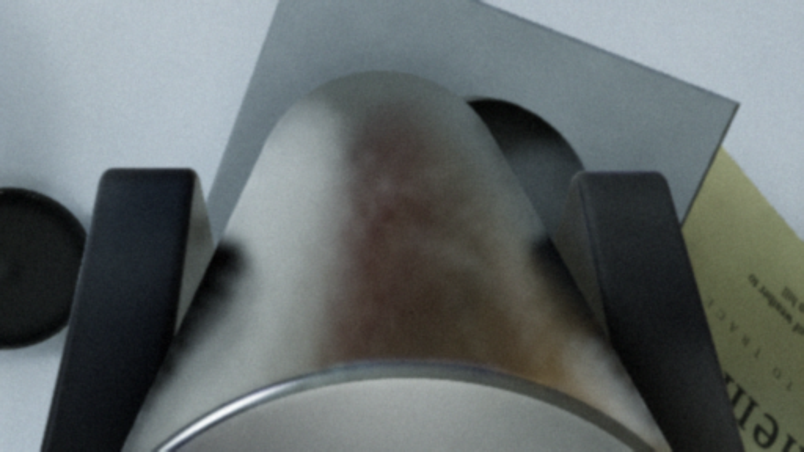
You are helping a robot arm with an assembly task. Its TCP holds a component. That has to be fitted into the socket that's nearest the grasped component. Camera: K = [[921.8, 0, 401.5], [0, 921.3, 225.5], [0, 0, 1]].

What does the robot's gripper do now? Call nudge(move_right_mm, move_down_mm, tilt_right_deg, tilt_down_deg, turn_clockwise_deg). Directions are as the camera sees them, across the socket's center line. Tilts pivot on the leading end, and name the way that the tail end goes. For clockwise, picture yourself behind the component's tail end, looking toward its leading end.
nudge(9.2, 4.2, -15, -12, 0)
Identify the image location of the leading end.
(381, 196)
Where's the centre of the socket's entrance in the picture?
(468, 222)
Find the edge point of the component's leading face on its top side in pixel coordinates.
(381, 70)
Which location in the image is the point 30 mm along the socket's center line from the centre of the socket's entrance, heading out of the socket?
(419, 250)
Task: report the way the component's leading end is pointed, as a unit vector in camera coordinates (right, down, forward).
[-0.03, -0.31, 0.95]
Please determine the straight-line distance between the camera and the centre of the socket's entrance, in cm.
12.5 cm
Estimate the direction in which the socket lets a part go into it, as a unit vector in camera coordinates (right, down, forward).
[0.24, -0.10, 0.97]
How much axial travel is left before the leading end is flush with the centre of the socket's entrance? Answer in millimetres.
Can't tell exactly from nearly end-on: roughly 7 to 20 mm. A look from the side would settle it.
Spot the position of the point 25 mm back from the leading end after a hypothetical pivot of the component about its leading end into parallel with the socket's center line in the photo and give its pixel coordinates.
(315, 213)
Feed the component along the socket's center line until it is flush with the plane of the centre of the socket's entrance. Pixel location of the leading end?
(402, 190)
